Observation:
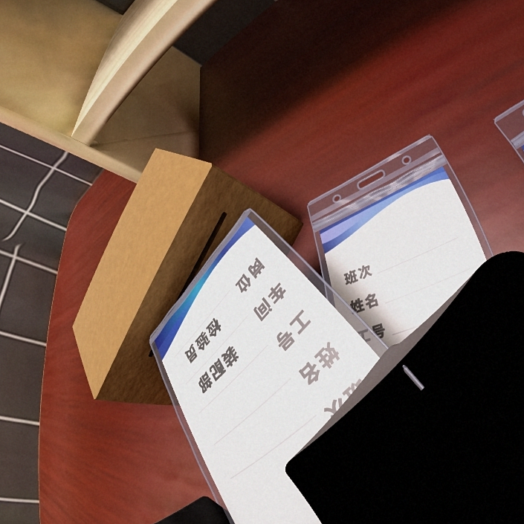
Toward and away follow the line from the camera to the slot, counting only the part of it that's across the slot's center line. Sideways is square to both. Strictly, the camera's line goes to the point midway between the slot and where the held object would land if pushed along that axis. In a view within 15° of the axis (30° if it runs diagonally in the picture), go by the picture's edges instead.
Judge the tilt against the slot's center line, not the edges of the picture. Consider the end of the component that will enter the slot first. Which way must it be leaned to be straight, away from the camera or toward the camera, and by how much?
Away from the camera, 6°

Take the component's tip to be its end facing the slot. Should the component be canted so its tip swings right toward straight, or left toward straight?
Left

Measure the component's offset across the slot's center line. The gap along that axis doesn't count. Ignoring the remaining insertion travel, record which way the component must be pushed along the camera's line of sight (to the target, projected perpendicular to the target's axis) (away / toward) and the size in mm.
Away, 7 mm

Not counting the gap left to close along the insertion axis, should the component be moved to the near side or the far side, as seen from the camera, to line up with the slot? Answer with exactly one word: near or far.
far

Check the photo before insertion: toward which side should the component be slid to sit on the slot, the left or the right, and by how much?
The left, 5 mm

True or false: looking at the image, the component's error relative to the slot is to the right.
True

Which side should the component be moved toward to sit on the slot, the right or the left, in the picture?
left
